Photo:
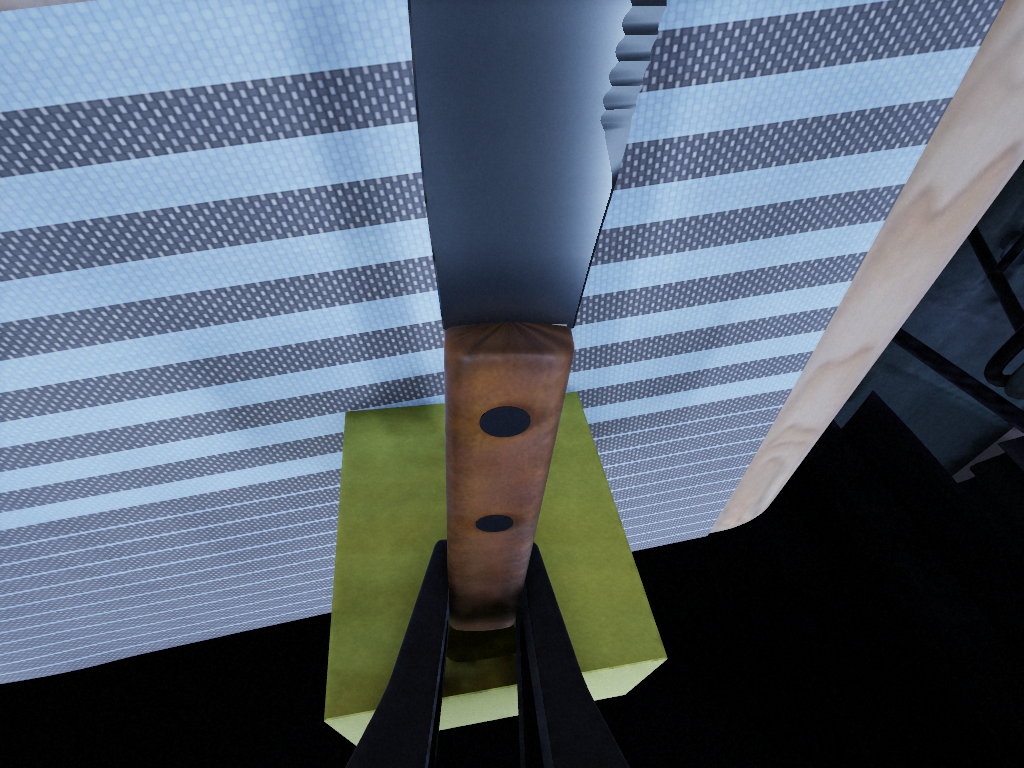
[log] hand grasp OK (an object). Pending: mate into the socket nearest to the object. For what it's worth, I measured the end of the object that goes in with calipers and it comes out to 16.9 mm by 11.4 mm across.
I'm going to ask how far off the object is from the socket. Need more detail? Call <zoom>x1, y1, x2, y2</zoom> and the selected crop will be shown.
<zoom>350, 480, 590, 720</zoom>
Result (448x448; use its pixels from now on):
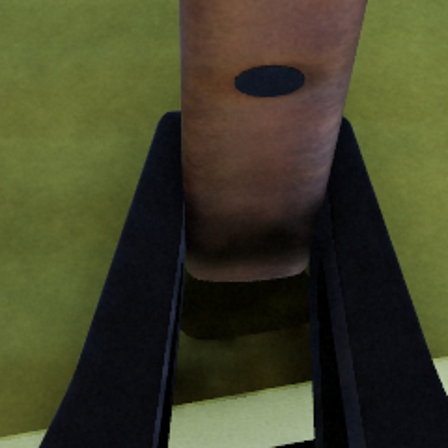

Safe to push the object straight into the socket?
No. Turn the object 6° counterclockwise, as seen from its back end. Then slide it straight in.

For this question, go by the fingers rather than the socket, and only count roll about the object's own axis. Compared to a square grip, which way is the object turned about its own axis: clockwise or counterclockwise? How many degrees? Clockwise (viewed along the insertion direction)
Counterclockwise, 2°
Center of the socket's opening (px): (253, 265)
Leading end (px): (244, 240)
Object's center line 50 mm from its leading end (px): (258, 80)
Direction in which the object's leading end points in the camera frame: [-0.07, 0.65, 0.75]
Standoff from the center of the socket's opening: 4 mm
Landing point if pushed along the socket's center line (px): (244, 249)
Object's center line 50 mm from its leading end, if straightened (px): (256, 70)
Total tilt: 1°
